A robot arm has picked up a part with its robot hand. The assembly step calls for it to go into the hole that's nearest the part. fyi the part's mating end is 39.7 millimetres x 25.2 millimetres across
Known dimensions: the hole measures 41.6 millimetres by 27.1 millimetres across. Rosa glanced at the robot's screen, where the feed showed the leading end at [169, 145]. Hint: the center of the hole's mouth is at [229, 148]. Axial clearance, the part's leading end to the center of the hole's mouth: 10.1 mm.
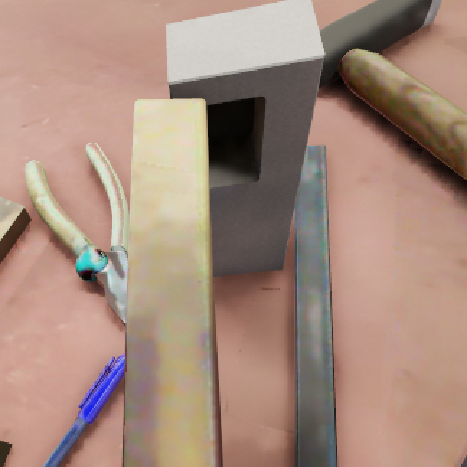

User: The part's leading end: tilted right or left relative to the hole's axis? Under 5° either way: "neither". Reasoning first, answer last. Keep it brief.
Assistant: Leading end at [169, 145]
50 mm back along its center line: [170, 254]
If it were straight, that would be at [173, 252]
The difference has a component of 3.8 px left
At about 2.91 px/mm, that's 3.8 / 2.91 = 1.3 mm
Its back end leans asin(1.3 / 50) = 1° that way, so its leading end points right
Final answer: neither
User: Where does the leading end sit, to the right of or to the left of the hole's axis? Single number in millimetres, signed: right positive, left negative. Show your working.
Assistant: Leading end at [169, 145], hole at [229, 148]
Gap along the axis ≈ 10.1 mm
Pushed straight in, it lands at [169, 126]
Its miss has a component of 58.6 px left
Scale that way ≈ 2.49 px/mm
Offset = 58.6 / 2.49 = 23.5 mm
Final answer: -23.5
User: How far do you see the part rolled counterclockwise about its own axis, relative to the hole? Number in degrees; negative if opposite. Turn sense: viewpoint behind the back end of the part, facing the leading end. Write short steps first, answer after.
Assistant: Across its leading end, its midline runs from [137, 145] to [202, 144]
Matched to the hole, that would run from [138, 149] to [202, 140]
So it's rolled about 8° clockwise
Final answer: -8
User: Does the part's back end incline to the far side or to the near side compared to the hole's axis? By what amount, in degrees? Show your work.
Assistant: Leading end at [169, 145]
50 mm back along its center line: [170, 254]
If it were straight, that would be at [173, 252]
The difference has a component of 1.9 px to the far side
At about 1.81 px/mm, that's 1.9 / 1.81 = 1.0 mm
Its back end leans asin(1.0 / 50) = 1° that way, so its leading end points to the near side
Final answer: far side, 1°
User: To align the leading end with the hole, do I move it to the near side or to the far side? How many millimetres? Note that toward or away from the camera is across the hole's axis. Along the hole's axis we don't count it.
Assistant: far side, 14.4 mm
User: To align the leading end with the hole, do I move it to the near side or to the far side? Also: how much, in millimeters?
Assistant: far side, 14.4 mm
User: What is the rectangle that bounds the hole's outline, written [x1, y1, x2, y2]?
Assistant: [193, 95, 266, 189]
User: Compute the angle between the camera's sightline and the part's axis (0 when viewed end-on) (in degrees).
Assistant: 42°
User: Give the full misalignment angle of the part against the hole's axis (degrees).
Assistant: 2°
